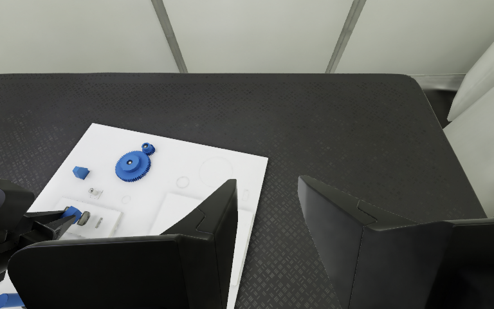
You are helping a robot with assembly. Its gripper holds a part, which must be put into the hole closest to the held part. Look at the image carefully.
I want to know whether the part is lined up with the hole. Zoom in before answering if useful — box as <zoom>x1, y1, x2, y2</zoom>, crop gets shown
<zoom>20, 170, 120, 270</zoom>
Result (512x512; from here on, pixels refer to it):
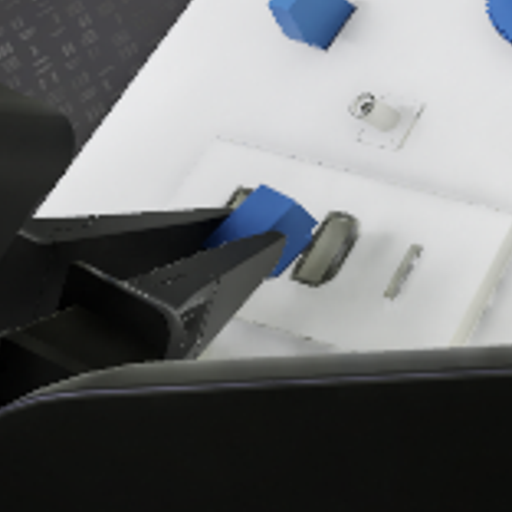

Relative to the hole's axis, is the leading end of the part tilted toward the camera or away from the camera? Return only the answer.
Away

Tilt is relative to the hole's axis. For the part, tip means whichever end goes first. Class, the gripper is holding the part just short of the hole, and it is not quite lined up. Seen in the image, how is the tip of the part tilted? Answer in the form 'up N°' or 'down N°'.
down 9°

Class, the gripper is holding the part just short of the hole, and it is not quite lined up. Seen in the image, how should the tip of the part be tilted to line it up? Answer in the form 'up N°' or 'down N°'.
up 9°

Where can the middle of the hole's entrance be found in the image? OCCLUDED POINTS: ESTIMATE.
x=328, y=249

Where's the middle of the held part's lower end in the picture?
x=285, y=253

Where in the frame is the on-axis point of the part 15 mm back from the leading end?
x=264, y=236

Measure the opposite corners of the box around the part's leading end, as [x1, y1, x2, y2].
[253, 224, 312, 279]

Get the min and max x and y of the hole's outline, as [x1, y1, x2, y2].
[295, 216, 356, 281]

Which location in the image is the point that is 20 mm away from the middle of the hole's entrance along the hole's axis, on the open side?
x=286, y=231

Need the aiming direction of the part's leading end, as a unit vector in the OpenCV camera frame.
[-0.20, 0.57, 0.79]

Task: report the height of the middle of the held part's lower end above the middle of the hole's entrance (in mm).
15.9

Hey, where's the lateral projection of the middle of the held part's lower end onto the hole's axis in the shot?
x=295, y=235

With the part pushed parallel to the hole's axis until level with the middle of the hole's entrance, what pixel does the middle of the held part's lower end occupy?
x=318, y=266

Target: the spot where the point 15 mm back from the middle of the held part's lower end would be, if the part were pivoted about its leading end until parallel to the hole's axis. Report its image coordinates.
x=250, y=240

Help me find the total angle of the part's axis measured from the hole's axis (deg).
14
